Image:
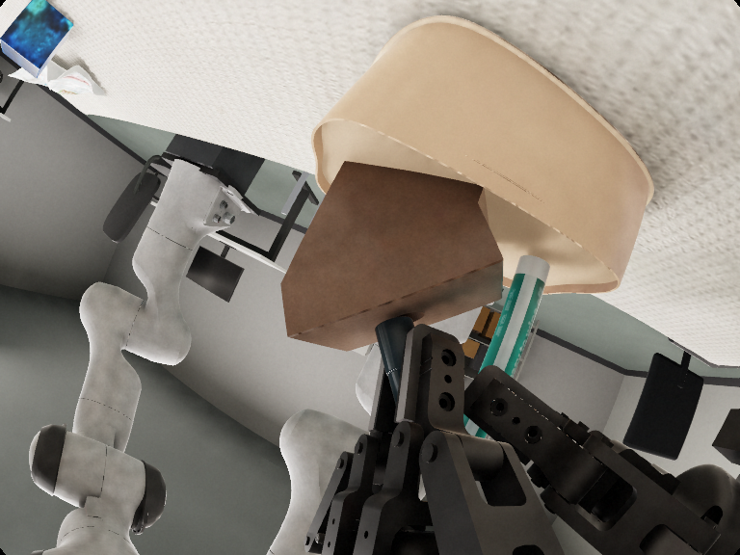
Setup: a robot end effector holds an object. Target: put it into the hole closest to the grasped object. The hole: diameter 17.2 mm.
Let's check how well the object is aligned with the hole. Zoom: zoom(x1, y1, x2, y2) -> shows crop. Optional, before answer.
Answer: zoom(330, 260, 460, 390)
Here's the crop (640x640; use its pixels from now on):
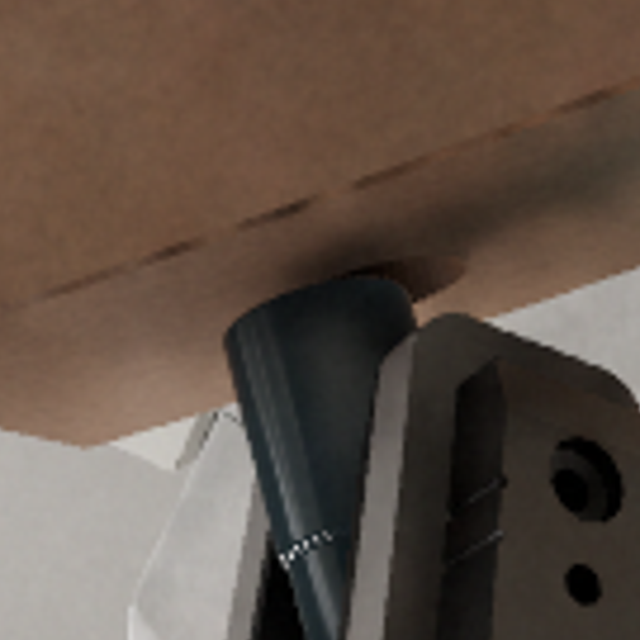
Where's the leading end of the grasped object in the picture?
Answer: [315, 318]
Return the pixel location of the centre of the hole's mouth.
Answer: [373, 292]
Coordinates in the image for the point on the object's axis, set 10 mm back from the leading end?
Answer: [346, 430]
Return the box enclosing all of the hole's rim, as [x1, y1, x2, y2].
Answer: [279, 254, 468, 326]
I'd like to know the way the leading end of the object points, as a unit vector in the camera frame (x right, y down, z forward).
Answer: [-0.22, -0.84, 0.50]
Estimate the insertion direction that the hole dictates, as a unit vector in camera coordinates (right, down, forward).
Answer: [-0.22, -0.89, 0.41]
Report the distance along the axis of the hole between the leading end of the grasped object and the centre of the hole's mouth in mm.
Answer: 3.1 mm
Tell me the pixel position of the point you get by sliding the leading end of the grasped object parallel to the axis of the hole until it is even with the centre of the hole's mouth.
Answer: [306, 284]
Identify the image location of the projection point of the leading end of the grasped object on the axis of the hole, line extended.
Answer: [382, 324]
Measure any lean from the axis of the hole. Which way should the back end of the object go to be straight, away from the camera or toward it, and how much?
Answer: Away from the camera, 6 degrees.
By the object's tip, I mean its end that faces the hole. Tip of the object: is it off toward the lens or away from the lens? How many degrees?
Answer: Away from the lens, 6°
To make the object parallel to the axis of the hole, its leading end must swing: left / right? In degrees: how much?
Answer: right, 1°
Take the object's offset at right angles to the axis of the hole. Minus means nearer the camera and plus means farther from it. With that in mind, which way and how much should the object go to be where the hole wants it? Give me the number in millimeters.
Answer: +8.2 mm
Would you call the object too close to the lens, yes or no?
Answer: Yes
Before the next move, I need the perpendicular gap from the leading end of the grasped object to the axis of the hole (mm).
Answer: 9.8 mm
